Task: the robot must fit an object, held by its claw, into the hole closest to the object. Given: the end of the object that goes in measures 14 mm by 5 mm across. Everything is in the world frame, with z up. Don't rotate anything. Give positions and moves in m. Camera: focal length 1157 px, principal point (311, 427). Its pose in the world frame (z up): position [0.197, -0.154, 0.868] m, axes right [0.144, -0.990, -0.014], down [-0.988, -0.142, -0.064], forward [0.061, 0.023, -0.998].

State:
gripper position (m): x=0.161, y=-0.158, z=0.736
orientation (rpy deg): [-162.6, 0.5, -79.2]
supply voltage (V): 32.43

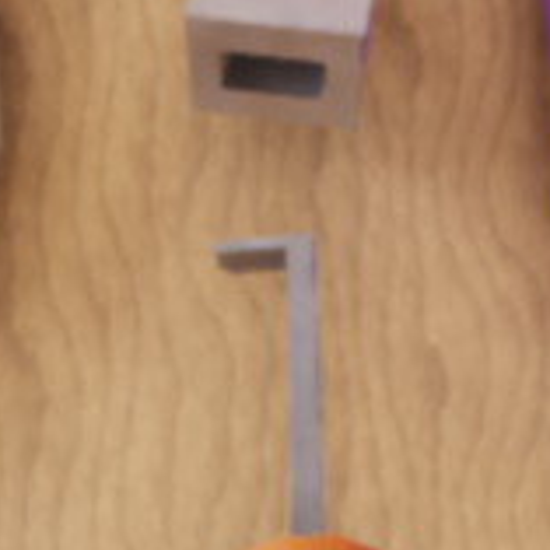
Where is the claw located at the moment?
x=0.161, y=-0.158, z=0.736
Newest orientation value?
[-162.6, 0.5, -79.2]
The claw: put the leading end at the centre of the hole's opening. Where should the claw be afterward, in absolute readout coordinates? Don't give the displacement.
x=0.191, y=-0.154, z=0.723
